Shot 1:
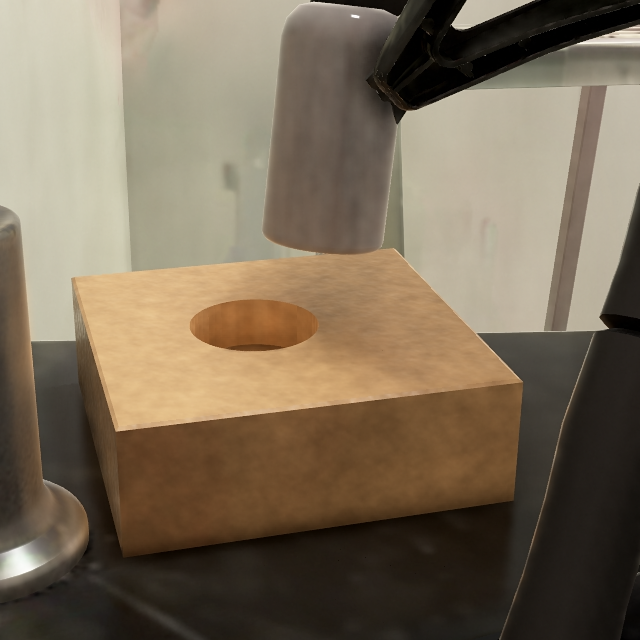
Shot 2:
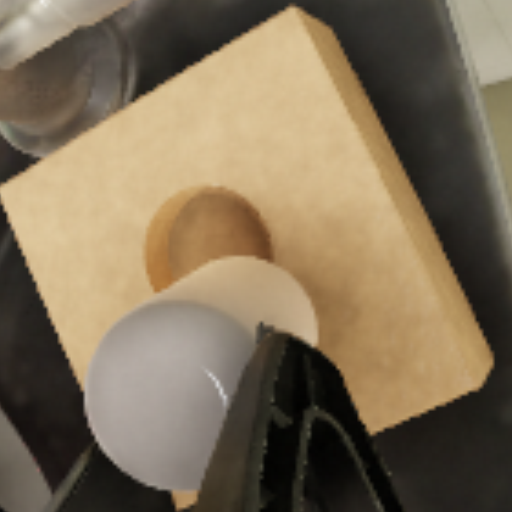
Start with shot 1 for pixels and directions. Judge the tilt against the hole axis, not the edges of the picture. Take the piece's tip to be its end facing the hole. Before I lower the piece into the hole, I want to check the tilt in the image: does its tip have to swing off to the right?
Yes
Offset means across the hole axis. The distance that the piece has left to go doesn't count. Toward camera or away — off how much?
11.6 mm away from the camera.
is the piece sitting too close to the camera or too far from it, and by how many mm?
too far from the camera, 11.6 mm
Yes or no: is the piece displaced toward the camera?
No
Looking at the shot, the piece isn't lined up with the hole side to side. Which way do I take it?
Left
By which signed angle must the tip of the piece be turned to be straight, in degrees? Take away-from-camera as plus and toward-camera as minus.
+9°
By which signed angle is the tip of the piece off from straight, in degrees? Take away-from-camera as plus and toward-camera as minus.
-9°
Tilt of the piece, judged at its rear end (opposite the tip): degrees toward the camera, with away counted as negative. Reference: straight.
-9°
